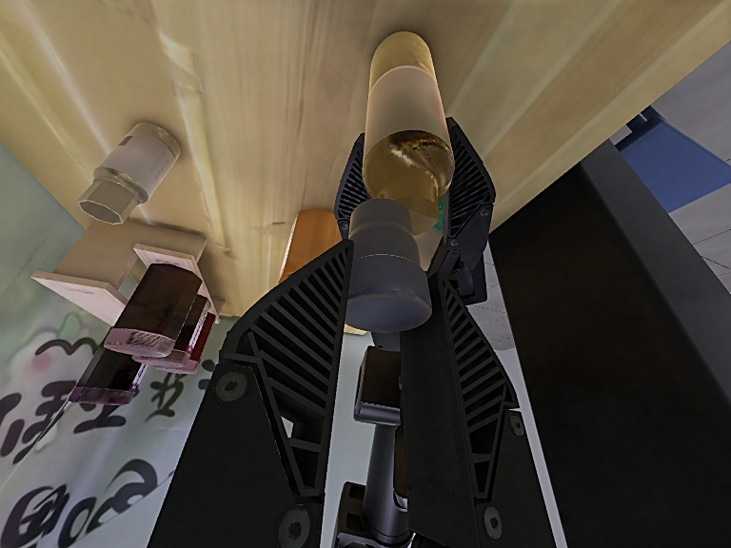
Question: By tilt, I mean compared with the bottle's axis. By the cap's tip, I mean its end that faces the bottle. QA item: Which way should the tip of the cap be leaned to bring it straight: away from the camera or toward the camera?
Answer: The tip should be leaned 3° toward the camera.
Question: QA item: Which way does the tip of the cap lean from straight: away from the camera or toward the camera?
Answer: The tip leans 3° away from the camera.
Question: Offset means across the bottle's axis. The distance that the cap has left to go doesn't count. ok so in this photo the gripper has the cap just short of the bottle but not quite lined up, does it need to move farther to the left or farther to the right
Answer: farther to the right
